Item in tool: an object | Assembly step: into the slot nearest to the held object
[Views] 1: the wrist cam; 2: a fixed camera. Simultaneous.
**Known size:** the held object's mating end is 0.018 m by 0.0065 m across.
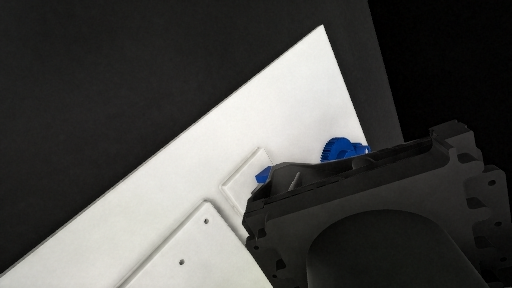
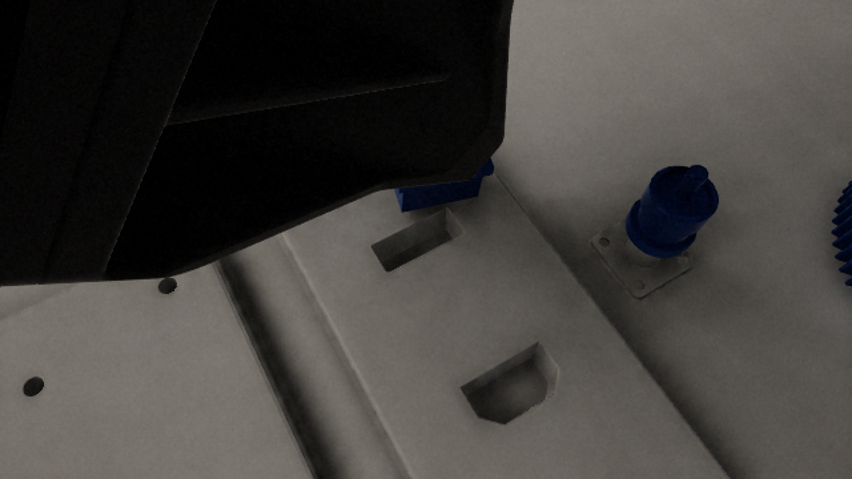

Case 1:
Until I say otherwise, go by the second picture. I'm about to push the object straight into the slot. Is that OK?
Not yet. Swing the object's rear end 4.1° left and 2.9° toward the camera, pivoting on its leading end. Roll it 13.4° counterclockwise, as seen from its rear end. Move the object 4.0 mm left and 11.3 mm toward the camera. Then push it straight in.
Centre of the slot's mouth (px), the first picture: (260, 188)
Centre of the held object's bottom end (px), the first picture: (262, 174)
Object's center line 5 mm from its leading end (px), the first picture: (267, 174)
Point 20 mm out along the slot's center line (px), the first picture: (276, 191)
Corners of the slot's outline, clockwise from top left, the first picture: (264, 177), (268, 183), (255, 199), (250, 193)
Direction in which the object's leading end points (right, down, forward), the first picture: [-0.69, 0.05, 0.73]
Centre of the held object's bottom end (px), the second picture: (436, 192)
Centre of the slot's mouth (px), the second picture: (418, 238)
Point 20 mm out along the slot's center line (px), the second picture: (416, 189)
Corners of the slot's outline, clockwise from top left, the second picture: (370, 245), (447, 206), (465, 232), (387, 272)
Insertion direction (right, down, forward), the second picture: [0.00, 0.47, 0.88]
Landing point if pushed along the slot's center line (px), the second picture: (436, 194)
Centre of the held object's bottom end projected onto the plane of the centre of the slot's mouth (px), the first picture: (262, 174)
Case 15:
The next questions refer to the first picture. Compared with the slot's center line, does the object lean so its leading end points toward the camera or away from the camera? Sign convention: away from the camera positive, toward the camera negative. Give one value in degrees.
-2.8
